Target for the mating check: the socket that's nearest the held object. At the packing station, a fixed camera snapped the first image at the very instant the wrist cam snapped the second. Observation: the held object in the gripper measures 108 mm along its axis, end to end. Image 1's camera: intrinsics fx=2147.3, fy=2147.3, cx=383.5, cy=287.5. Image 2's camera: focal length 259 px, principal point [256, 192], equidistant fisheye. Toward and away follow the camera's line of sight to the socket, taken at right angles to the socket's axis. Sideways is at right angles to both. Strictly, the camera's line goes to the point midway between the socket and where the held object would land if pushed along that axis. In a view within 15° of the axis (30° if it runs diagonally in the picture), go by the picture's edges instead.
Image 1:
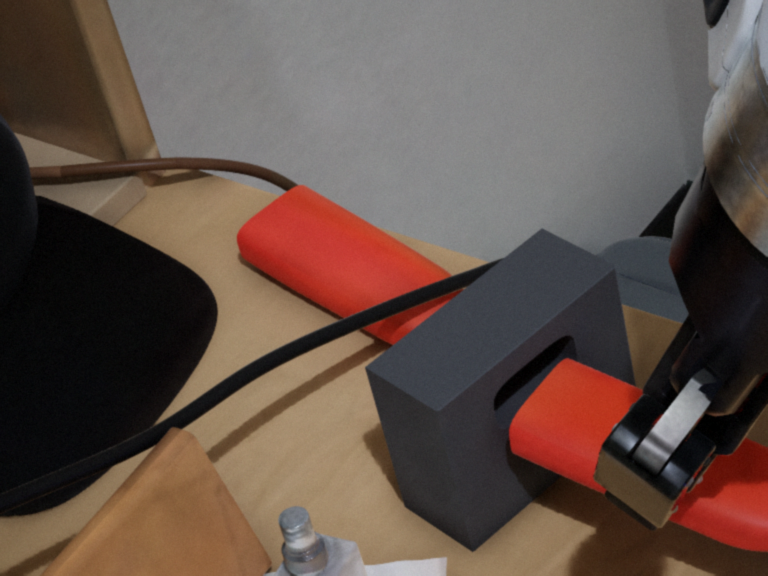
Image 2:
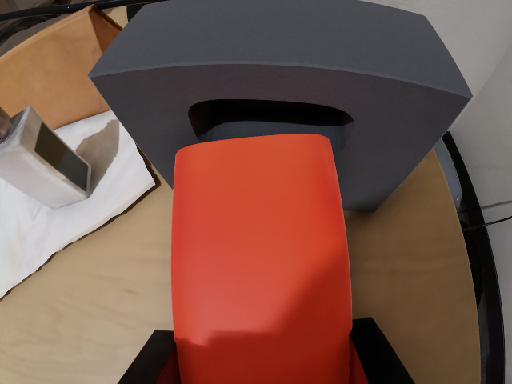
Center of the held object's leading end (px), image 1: [540, 405]
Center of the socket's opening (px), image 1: [536, 382]
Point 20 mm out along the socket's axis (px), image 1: [575, 405]
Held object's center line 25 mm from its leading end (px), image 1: [598, 430]
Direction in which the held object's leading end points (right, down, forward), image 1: [-0.79, -0.33, 0.51]
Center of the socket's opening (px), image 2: [269, 129]
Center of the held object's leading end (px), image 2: [253, 155]
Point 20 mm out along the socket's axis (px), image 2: [260, 201]
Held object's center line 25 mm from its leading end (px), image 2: [259, 249]
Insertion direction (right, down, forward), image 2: [0.12, -0.91, 0.40]
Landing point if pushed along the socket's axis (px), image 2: [255, 141]
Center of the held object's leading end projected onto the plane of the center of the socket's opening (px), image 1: [530, 399]
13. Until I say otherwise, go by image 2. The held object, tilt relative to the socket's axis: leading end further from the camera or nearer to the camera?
Nearer
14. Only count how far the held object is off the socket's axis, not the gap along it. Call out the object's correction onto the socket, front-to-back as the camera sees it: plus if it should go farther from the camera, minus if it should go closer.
-6.2 mm
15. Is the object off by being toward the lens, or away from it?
Away from the lens, 6.2 mm.
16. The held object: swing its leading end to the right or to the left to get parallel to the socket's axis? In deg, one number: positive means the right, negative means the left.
+11
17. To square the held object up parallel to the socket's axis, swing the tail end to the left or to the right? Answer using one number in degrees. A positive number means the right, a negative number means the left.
-11
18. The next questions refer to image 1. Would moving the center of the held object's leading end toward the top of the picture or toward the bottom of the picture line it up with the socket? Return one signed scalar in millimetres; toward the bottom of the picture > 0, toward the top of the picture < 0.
-6.4
